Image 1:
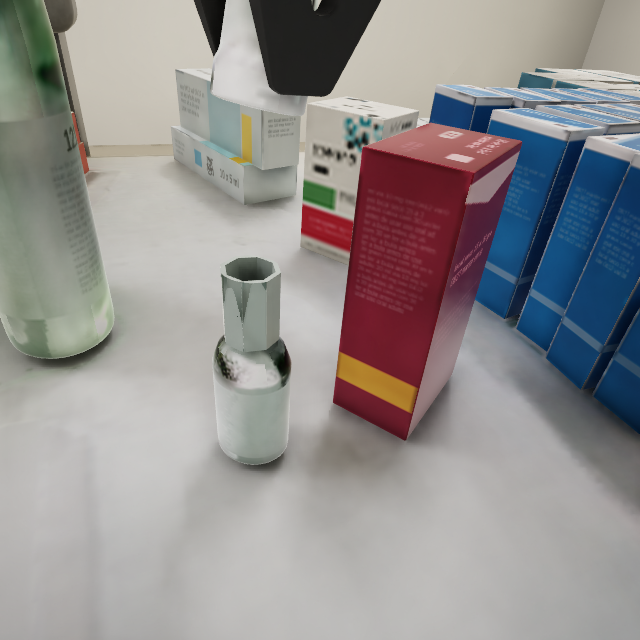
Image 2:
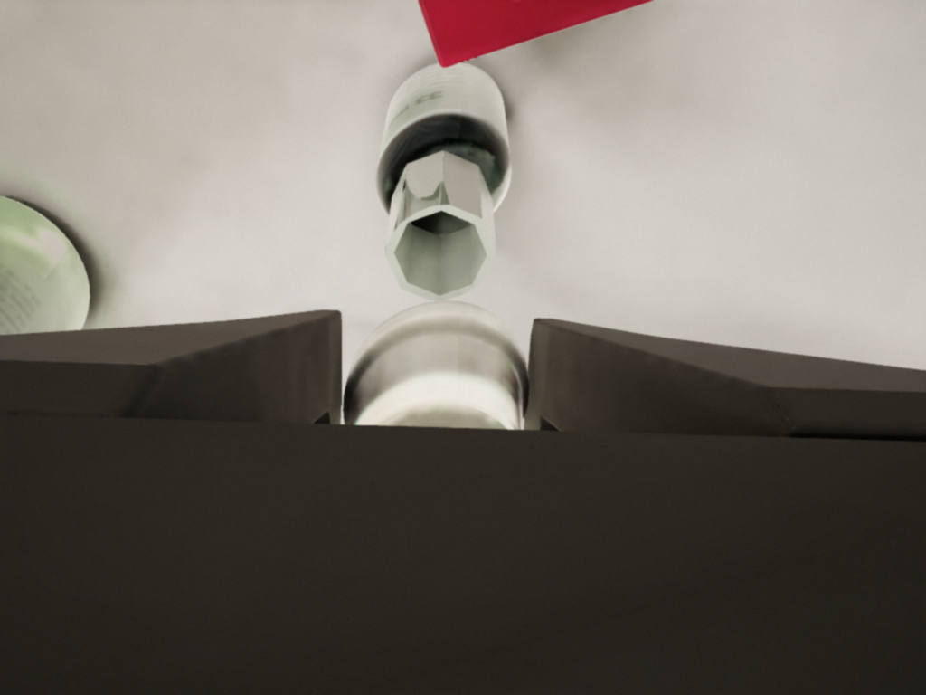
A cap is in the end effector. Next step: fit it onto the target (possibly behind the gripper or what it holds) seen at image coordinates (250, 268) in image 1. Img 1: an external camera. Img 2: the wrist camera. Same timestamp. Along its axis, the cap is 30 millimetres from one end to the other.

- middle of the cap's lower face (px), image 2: (436, 379)

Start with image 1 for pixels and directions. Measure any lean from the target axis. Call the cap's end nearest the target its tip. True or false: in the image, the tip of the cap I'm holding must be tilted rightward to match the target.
True

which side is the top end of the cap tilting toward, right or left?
right
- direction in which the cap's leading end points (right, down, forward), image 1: [-0.22, 0.86, 0.46]
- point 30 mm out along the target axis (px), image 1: (248, 160)
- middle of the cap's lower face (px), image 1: (257, 105)

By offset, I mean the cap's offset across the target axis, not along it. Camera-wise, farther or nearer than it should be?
Farther
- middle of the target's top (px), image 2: (441, 254)

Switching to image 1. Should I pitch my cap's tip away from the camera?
Yes.

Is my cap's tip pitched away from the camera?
No.
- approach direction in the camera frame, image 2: [-0.01, -0.49, 0.87]
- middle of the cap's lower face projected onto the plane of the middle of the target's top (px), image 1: (258, 266)
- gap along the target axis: 42.4 mm

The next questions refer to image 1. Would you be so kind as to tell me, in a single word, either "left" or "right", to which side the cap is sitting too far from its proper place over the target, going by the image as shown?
right
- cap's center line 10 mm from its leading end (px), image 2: (435, 410)
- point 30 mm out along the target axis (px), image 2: (438, 348)
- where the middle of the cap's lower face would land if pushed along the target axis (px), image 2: (440, 238)
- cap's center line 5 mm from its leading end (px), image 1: (260, 81)
